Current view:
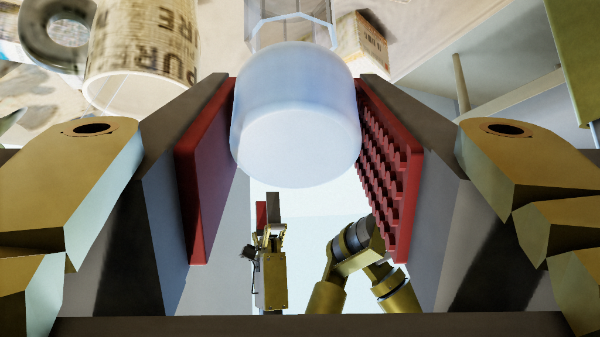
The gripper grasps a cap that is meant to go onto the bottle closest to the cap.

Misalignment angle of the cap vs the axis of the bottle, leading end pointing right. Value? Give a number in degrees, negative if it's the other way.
1

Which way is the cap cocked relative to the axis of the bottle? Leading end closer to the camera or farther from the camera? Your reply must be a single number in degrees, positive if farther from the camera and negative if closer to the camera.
23

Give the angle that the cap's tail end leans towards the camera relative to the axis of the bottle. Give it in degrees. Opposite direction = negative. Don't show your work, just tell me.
23

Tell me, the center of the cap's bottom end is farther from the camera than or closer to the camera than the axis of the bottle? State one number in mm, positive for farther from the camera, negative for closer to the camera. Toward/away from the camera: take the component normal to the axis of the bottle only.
-0.3
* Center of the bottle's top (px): (291, 44)
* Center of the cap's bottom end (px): (294, 91)
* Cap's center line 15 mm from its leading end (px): (295, 130)
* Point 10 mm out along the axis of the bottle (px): (293, 75)
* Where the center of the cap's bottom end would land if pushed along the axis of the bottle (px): (292, 43)
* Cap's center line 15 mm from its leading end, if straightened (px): (297, 143)
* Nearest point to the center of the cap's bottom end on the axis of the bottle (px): (294, 92)
